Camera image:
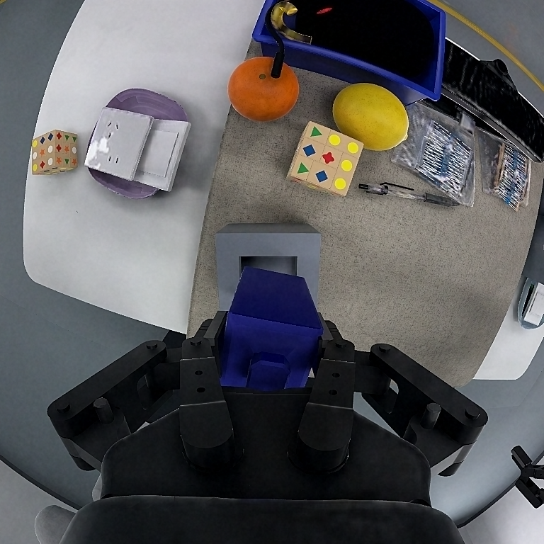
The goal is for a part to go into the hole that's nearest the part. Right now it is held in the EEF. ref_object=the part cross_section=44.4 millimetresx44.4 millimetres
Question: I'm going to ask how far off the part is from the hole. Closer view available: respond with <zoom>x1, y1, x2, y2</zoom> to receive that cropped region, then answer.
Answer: <zoom>160, 200, 370, 410</zoom>
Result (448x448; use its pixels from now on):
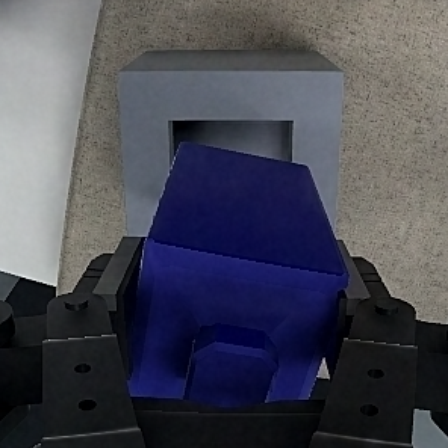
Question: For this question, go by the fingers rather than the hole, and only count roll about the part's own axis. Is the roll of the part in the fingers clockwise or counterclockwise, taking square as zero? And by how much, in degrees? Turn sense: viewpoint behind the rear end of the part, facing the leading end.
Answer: Clockwise, 11°
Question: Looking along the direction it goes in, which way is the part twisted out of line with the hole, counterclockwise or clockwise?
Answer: It's twisted 12° clockwise out of line.
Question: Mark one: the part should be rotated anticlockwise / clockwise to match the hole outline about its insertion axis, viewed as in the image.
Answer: anticlockwise
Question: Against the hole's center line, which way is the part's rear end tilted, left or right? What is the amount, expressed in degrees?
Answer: 0°
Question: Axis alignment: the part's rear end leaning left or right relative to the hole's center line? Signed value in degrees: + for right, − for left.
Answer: 0
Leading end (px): (232, 212)
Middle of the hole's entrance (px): (230, 179)
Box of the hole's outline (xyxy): [167, 119, 293, 234]
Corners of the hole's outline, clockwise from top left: (167, 119), (293, 119), (289, 234), (172, 234)
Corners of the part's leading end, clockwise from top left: (180, 139), (309, 165), (279, 278), (159, 256)
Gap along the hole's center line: 0.0346 m
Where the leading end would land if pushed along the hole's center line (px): (232, 179)
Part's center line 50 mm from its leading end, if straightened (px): (232, 283)
